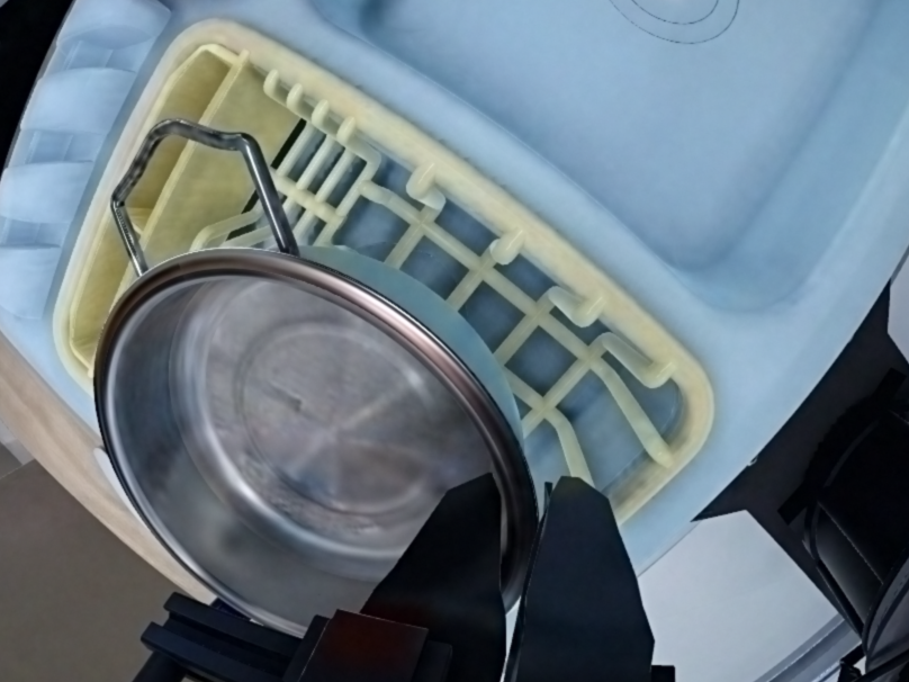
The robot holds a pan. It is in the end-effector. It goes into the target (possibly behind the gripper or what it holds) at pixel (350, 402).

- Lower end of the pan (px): [334, 429]
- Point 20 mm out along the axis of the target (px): [326, 435]
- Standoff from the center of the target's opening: 14.8 mm
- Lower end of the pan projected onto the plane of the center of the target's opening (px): [351, 405]
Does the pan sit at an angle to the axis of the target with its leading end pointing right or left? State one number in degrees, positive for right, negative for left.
7
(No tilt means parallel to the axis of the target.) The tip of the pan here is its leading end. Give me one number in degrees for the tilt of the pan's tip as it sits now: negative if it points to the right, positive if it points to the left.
-7°
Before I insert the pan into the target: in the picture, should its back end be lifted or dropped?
Lifted
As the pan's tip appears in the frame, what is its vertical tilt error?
Tip tilted up
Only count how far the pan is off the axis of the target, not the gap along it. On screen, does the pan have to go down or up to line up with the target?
Up
